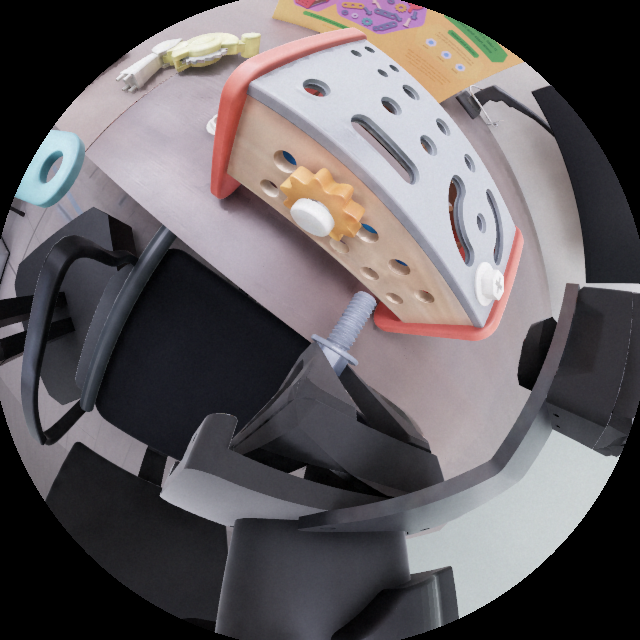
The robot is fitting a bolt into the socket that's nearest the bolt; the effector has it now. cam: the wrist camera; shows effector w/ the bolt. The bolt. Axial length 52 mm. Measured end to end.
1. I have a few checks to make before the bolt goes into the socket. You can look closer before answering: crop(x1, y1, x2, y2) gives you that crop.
crop(300, 230, 490, 420)
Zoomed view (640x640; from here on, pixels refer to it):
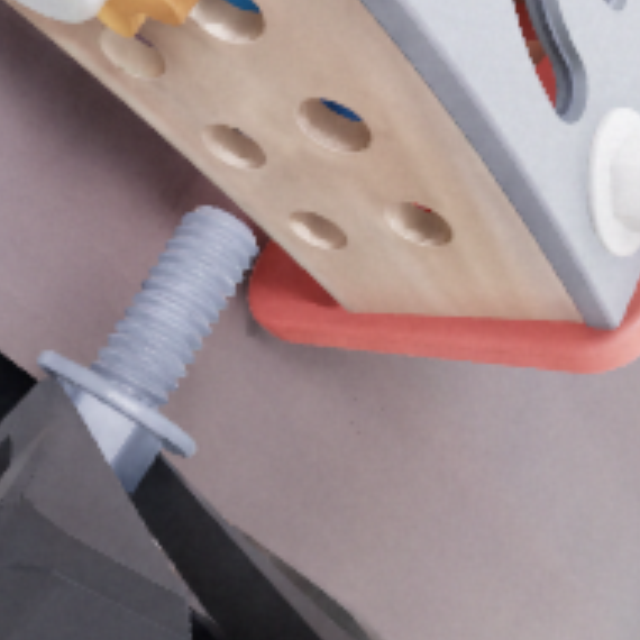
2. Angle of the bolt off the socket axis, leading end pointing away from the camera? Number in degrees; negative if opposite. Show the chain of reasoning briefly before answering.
If it were straight, the bolt would be seen about 66° from end-on
It's seen about 70° from end-on
Its back end leans 70 - 66 = 4° further from the camera, so its leading end points nearer to the camera
=> -4
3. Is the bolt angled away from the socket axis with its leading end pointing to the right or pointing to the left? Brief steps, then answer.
Leading end at x=228, y=227
30 mm back along its center line: x=147, y=360
If it were straight, that would be at x=154, y=362
The difference has a component of 7.9 px to the left
At about 5.51 px/mm, that's 7.9 / 5.51 = 1.4 mm
Its back end leans asin(1.4 / 30) = 3° that way, so its leading end points to the right
=> right
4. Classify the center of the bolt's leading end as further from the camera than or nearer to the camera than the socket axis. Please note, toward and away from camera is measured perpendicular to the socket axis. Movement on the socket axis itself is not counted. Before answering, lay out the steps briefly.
Leading end at x=228, y=227, socket at x=333, y=126
Gap along the axis ≈ 33.8 mm
Pushed straight in, it lands at x=295, y=98
Its miss has a component of 7.9 px nearer to the camera
Scale that way ≈ 2.65 px/mm
Offset = 7.9 / 2.65 = 3.0 mm
=> nearer
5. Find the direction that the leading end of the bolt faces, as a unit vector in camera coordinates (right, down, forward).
[0.54, -0.83, 0.16]
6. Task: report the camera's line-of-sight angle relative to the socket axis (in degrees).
56
